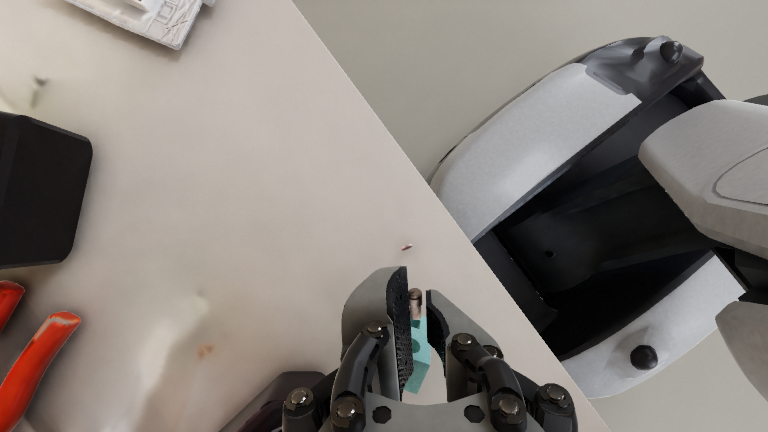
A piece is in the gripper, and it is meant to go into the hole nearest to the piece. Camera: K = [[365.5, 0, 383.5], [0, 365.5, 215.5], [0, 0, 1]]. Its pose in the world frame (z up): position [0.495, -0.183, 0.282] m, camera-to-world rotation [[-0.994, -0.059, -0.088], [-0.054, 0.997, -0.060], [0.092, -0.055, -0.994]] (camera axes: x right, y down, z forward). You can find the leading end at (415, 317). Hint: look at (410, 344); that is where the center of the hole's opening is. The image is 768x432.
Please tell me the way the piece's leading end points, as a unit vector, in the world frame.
[-0.17, 0.86, -0.47]
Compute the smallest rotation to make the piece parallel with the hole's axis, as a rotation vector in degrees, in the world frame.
[-1, -9, -17]
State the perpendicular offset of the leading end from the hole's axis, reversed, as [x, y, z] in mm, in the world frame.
[-3.6, -0.1, -1.4]
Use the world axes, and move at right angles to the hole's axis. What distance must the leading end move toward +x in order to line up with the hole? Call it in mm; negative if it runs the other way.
-3.6
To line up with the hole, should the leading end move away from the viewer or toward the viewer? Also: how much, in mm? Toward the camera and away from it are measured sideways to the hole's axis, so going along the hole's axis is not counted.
Away, 2.5 mm
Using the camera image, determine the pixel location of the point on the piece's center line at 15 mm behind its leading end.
(414, 293)
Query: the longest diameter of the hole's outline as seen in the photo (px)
21 px
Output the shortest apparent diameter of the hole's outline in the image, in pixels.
14 px
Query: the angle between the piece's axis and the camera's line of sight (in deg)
49°
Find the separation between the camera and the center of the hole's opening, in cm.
20.9 cm
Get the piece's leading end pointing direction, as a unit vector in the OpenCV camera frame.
[0.08, 0.90, 0.43]
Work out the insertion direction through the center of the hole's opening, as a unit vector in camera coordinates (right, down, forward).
[-0.26, 0.87, 0.42]
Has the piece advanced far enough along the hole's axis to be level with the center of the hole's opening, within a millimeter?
No
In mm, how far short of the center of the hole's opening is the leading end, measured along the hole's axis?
20.4 mm
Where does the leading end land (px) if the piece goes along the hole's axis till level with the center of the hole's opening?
(404, 345)
